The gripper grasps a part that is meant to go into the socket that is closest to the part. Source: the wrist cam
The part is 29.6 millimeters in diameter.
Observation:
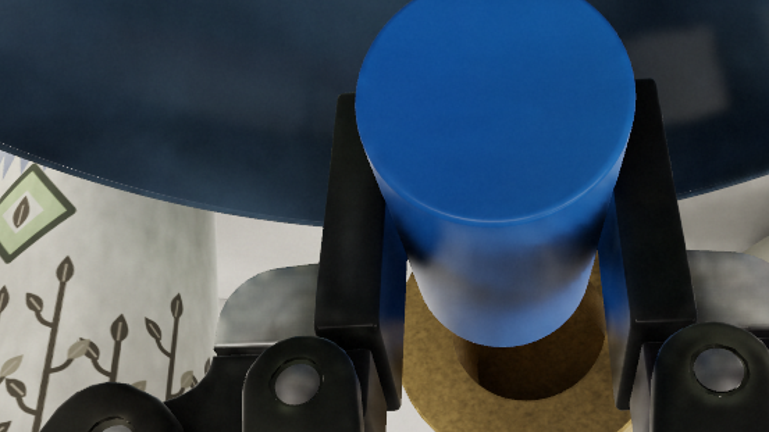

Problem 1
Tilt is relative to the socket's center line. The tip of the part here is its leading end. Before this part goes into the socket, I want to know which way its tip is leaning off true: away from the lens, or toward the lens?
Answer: Away from the lens
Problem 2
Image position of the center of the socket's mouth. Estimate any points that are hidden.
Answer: [527, 325]
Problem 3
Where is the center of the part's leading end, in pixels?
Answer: [502, 263]
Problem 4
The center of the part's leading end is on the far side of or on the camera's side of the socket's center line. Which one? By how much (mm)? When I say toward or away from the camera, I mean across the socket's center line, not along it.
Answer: Far side, 0.5 mm
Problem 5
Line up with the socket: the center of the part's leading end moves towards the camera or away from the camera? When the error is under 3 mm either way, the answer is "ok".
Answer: ok
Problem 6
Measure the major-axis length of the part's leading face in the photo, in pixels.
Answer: 174 px
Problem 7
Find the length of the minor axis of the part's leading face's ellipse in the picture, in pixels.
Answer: 164 px
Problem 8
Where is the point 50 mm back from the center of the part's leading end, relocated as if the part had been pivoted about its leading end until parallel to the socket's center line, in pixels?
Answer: [437, 102]
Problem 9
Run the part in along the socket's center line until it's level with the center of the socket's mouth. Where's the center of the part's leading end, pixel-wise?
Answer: [526, 323]
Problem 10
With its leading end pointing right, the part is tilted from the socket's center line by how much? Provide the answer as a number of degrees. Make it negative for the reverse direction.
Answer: -6
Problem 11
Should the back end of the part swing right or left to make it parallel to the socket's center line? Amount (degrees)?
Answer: Left, 6 deg
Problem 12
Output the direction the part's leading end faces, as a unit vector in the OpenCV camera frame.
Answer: [0.09, 0.26, 0.96]
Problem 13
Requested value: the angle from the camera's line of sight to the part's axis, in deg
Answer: 17 deg
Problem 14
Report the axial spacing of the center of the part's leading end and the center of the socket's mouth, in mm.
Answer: 31.9 mm
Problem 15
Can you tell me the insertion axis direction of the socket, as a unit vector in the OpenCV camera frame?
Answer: [0.22, 0.35, 0.91]
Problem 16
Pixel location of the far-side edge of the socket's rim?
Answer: [501, 260]
